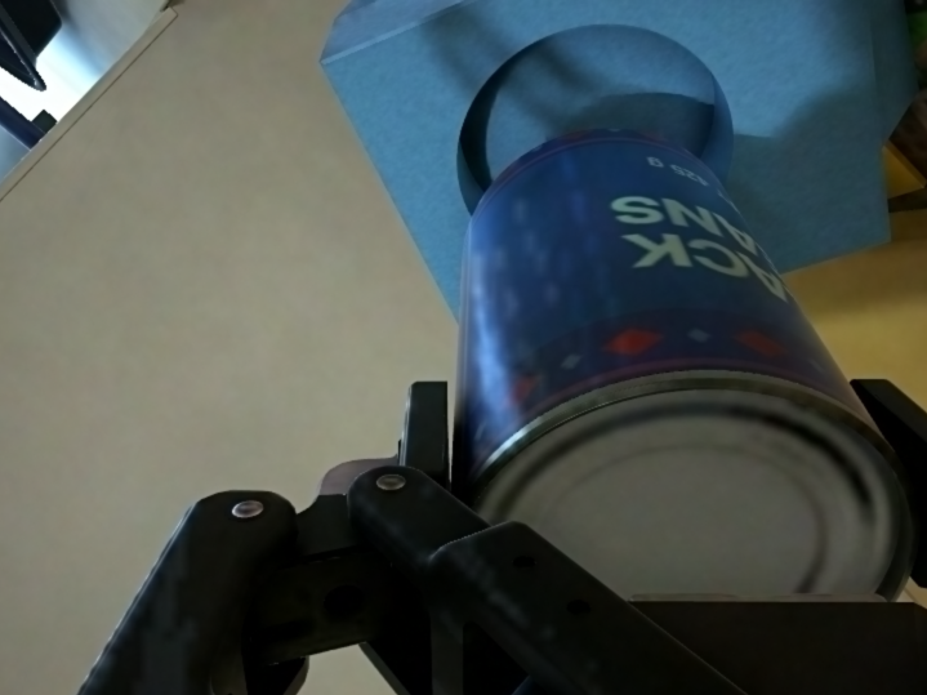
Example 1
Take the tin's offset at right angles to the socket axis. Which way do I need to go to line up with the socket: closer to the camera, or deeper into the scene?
Closer to the camera.
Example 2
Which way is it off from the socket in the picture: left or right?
Left
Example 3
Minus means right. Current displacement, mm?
3.7 mm
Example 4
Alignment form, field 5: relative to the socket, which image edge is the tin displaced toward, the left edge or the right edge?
Left edge
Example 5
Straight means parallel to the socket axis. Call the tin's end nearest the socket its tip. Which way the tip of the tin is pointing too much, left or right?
It points too much to the left.
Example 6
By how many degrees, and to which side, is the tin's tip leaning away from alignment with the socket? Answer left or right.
2 degrees, left
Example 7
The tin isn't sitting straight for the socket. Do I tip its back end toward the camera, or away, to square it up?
Away
